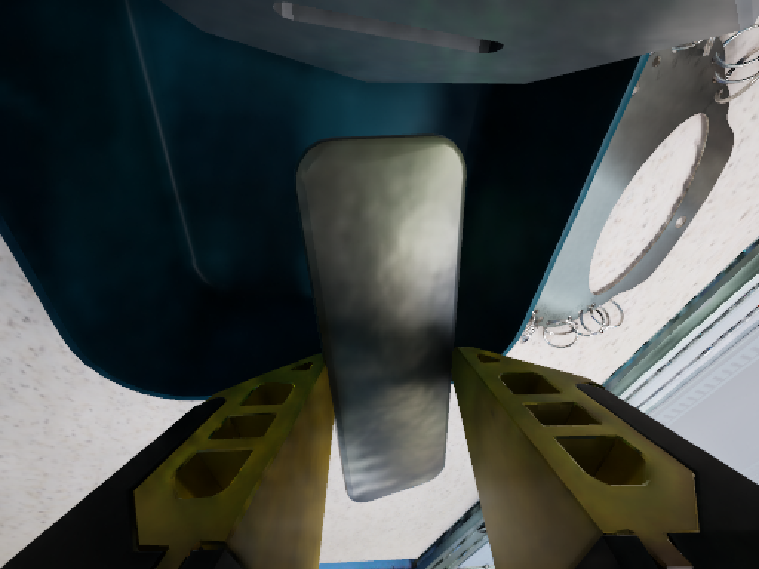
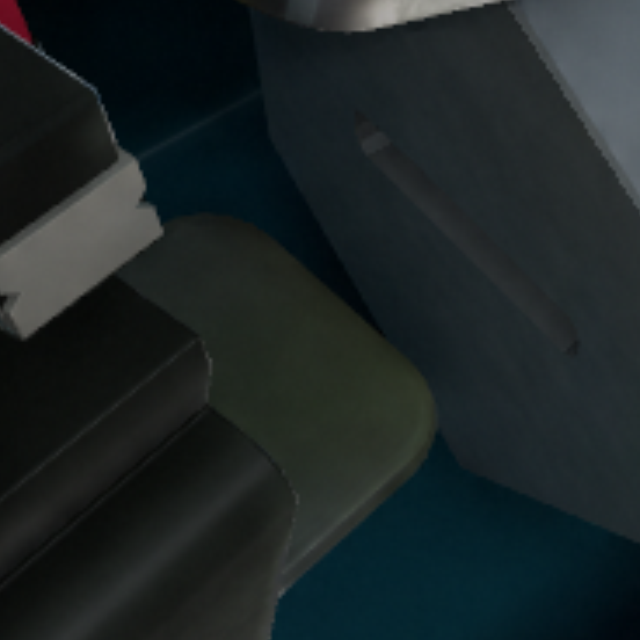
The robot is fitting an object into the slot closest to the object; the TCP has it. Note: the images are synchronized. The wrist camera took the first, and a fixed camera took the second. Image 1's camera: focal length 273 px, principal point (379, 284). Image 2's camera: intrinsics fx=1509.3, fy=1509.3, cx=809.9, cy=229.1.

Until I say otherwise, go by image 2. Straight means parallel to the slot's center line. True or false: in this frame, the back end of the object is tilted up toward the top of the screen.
False
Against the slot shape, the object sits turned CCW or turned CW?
CW
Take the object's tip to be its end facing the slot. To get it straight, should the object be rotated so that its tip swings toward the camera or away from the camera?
Toward the camera
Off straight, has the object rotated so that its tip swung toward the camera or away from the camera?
Away from the camera
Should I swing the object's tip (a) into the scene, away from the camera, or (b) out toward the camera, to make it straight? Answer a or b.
b
